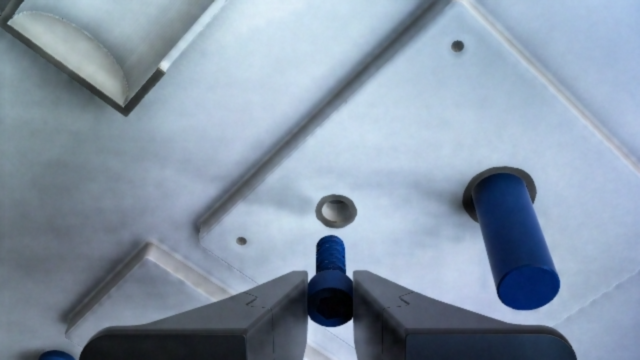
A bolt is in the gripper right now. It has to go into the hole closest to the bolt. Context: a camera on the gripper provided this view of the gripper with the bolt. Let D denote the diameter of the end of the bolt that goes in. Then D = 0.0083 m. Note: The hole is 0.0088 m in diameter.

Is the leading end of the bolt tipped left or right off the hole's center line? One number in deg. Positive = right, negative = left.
-0.2

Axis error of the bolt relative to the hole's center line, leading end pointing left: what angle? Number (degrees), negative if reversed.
0.2

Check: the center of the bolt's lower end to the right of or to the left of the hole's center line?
Left

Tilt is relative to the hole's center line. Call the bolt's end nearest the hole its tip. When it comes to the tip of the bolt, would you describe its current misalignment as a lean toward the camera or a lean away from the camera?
Away

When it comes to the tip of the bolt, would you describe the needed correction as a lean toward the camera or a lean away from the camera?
Toward
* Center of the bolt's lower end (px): (330, 247)
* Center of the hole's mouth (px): (336, 211)
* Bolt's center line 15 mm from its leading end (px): (330, 277)
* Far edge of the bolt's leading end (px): (330, 259)
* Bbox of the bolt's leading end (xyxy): [316, 235, 345, 259]
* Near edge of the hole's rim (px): (336, 199)
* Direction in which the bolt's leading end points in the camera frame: [0.01, -0.46, 0.89]
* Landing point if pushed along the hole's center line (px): (330, 212)
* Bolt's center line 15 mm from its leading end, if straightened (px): (330, 282)
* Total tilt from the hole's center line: 6.6°
